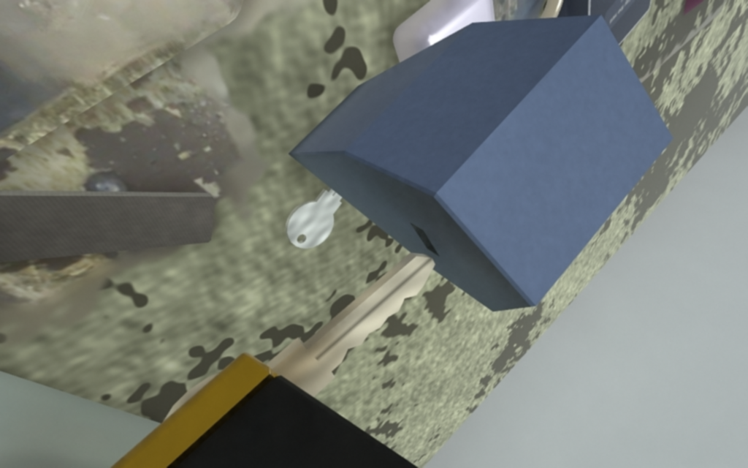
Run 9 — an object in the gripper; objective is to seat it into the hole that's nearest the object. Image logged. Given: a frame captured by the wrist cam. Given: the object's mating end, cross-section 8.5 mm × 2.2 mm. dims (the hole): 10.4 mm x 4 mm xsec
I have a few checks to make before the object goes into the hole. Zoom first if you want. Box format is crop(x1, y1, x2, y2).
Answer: crop(270, 220, 490, 440)
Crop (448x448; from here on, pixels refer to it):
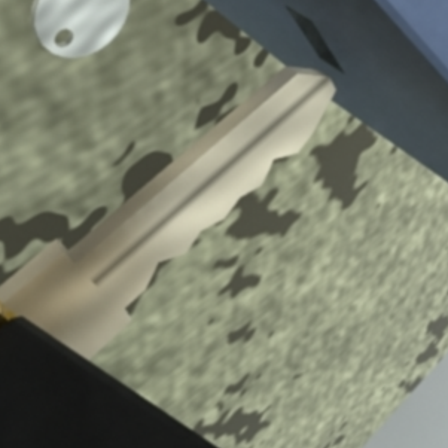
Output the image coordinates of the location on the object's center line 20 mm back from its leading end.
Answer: (182, 203)
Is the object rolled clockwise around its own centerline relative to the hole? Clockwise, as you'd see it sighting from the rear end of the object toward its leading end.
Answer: no
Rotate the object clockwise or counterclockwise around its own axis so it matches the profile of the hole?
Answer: clockwise
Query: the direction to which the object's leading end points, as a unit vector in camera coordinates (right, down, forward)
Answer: [0.76, -0.62, 0.22]
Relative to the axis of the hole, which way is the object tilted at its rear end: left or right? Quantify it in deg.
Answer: 6 deg left
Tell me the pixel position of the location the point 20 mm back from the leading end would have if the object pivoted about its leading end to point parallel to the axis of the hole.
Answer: (197, 218)
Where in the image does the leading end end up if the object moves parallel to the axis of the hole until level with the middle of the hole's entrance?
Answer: (346, 53)
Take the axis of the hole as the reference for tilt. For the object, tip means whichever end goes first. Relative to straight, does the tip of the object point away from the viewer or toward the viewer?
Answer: away
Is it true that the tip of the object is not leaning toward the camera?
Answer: Yes
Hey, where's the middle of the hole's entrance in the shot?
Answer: (316, 41)
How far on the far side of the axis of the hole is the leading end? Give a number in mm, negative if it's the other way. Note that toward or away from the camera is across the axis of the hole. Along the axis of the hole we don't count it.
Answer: -5.5
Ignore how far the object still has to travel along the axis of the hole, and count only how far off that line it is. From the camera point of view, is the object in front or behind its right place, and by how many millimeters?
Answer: In front, 5.5 mm
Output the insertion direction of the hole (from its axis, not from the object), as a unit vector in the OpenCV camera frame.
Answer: [0.68, -0.72, 0.12]
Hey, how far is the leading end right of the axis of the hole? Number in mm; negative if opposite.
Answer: 3.4
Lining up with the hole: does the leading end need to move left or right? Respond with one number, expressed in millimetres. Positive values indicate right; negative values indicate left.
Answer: -3.4
